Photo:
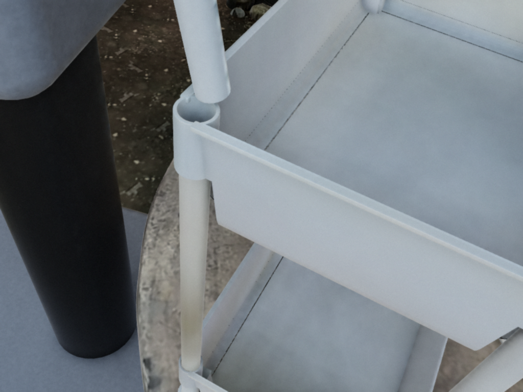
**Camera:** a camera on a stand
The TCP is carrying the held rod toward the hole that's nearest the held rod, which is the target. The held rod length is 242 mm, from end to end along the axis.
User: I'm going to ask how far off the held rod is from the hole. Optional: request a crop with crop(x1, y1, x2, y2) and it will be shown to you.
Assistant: crop(130, 0, 300, 170)
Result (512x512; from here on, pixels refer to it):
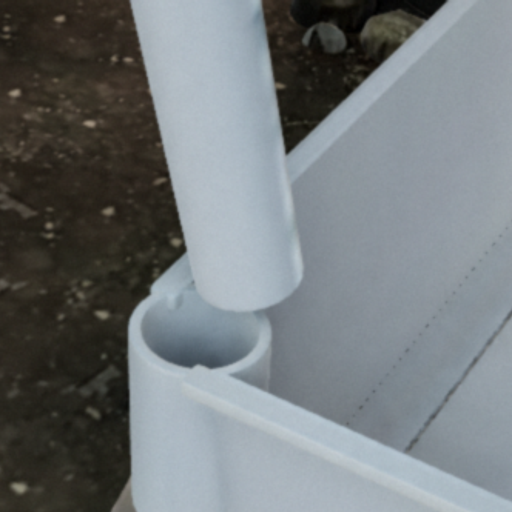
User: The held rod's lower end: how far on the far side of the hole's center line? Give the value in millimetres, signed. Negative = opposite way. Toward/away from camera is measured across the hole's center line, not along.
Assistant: 7.4
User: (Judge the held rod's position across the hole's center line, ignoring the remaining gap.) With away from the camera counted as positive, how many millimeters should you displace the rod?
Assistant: -7.4 mm
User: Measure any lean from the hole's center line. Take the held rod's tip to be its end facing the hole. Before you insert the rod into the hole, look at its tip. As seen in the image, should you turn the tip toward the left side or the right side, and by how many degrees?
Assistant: The left side, 11 degrees
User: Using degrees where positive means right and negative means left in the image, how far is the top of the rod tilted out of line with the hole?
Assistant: -11°
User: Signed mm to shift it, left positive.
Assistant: 6.0 mm
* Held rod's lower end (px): [249, 276]
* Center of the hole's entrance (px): [200, 328]
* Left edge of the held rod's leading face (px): [195, 281]
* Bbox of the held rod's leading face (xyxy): [195, 242, 303, 312]
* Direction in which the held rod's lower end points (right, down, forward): [0.08, 0.63, 0.77]
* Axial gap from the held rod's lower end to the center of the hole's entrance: 2.8 mm
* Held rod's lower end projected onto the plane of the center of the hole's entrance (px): [248, 293]
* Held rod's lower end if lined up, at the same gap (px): [201, 311]
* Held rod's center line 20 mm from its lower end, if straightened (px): [256, 146]
